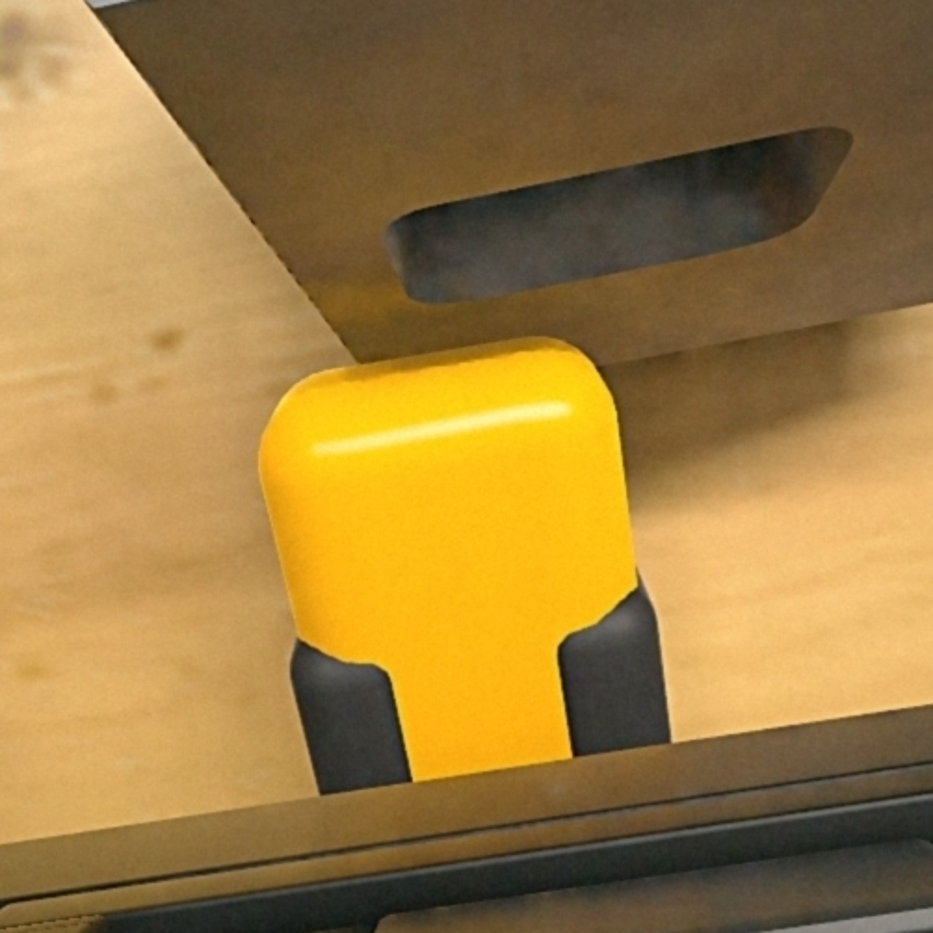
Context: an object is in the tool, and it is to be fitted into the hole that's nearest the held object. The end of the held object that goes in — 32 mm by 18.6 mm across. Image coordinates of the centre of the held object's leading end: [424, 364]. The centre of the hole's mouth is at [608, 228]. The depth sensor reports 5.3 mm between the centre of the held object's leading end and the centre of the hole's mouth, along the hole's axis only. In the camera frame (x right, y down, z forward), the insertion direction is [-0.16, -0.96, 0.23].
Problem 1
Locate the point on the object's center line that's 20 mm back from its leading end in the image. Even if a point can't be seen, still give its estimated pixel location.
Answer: [463, 575]
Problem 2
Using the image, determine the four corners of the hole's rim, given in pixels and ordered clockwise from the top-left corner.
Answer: [370, 218], [870, 115], [798, 237], [414, 312]
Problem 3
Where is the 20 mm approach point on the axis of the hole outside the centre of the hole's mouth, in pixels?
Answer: [665, 484]
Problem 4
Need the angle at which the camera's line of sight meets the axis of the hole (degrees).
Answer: 68
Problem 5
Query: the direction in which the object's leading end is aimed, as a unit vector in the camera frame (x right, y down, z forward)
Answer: [-0.17, -0.94, -0.30]
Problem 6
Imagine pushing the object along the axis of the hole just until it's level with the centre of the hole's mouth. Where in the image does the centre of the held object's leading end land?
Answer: [415, 305]
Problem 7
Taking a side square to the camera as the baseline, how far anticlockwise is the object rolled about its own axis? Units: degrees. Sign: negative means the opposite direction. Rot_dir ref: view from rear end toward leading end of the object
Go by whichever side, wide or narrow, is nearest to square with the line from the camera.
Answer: 3
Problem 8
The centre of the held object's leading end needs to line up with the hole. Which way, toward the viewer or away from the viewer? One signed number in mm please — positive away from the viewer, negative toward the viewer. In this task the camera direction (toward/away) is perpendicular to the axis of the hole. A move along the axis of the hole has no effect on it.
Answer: -8
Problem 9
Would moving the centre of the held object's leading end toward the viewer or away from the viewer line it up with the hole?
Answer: Toward
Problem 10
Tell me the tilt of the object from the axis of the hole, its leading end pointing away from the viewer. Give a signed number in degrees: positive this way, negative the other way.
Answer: -31
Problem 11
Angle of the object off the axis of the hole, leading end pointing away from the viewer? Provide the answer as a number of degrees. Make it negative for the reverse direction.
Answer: -31
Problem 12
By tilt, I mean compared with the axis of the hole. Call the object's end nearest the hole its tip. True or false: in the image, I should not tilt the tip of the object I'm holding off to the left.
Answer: False
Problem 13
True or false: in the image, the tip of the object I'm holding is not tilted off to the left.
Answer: True
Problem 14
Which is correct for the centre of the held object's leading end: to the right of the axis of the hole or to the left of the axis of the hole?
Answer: Left
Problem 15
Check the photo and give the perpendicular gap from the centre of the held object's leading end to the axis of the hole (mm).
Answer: 18
